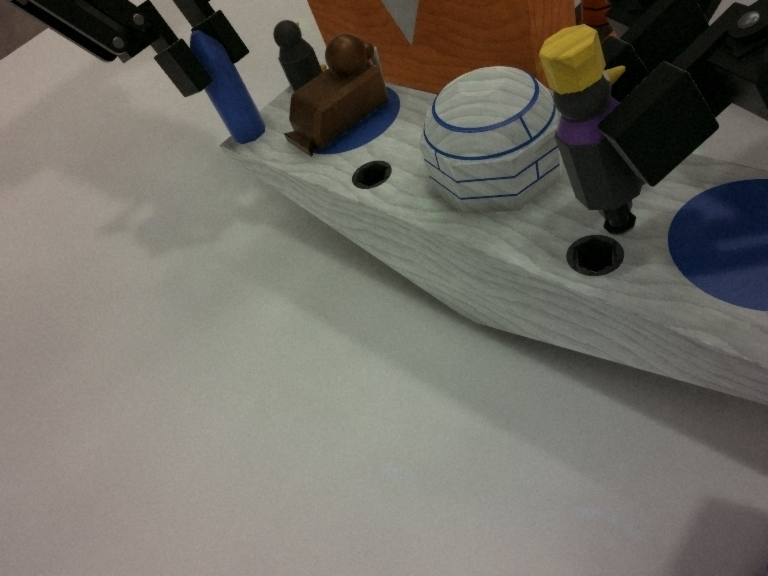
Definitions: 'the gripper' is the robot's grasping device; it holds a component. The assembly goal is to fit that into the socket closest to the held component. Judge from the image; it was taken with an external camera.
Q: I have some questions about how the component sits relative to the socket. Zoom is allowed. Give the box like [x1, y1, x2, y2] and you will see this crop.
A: [520, 110, 730, 320]
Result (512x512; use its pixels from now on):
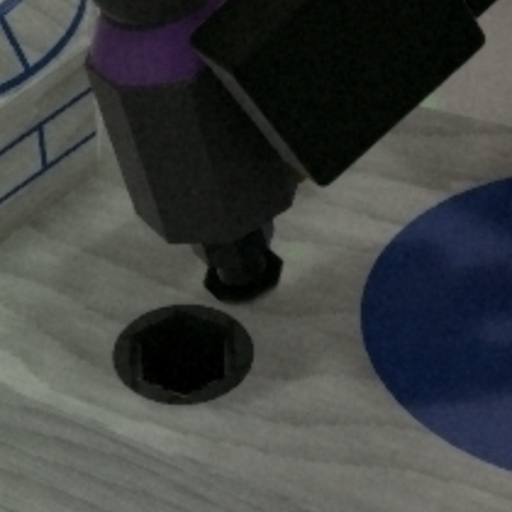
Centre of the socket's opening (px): [182, 353]
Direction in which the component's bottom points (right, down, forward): [0.46, 0.61, 0.65]
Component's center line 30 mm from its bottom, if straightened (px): [253, 42]
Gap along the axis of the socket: 9 mm
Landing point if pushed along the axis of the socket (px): [246, 348]
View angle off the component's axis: 45°
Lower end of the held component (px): [247, 289]

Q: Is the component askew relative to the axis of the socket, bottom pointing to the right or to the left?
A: Right

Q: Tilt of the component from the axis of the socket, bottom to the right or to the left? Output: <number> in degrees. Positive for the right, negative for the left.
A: 11
